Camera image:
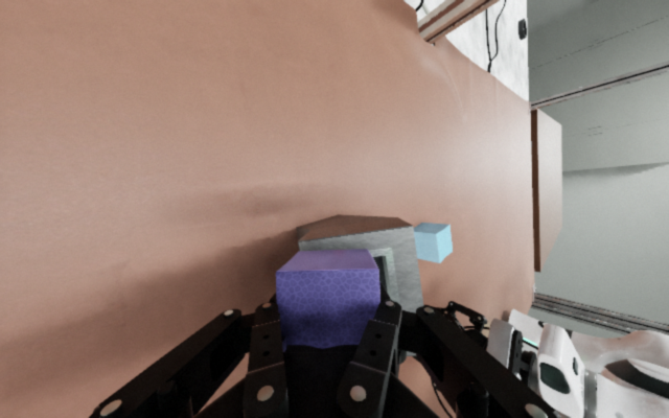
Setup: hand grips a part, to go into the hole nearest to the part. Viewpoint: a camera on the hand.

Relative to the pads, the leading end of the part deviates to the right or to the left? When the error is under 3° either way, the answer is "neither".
neither
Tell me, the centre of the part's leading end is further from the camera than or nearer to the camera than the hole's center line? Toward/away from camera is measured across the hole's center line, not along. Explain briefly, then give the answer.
Leading end at [334, 285], hole at [354, 294]
Gap along the axis ≈ 4.4 mm
Pushed straight in, it lands at [334, 283]
Its miss has a component of 9.1 px nearer to the camera
Scale that way ≈ 1.1 px/mm
Offset = 9.1 / 1.1 = 8.3 mm
Answer: nearer
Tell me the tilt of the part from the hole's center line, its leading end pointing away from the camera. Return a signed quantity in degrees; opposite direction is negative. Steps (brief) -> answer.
If it were straight, the part would be seen about 25° from end-on
It's seen about 20° from end-on
Its rear end leans 25 - 20 = 5° nearer to the camera, so its leading end points further from the camera
Answer: 5
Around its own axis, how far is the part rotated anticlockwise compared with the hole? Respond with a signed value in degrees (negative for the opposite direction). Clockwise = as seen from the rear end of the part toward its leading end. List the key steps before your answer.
Across its leading end, its midline runs from [299, 286] to [369, 284]
Matched to the hole, that would run from [299, 289] to [369, 280]
So it's rolled about 6° clockwise
Answer: -6
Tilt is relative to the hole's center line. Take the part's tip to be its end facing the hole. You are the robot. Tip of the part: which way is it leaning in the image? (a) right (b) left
b
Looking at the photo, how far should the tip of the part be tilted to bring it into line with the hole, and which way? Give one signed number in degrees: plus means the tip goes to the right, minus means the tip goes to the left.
2°
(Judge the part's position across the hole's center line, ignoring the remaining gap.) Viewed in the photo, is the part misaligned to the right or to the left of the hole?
Left
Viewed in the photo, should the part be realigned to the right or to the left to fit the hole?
Right
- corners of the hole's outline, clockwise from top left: [314, 264], [385, 255], [396, 326], [325, 332]
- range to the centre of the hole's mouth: 19.4 cm
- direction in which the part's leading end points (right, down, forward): [0.05, 0.02, 1.00]
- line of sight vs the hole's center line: 27°
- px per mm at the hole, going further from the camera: 1.1
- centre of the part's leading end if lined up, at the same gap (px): [354, 297]
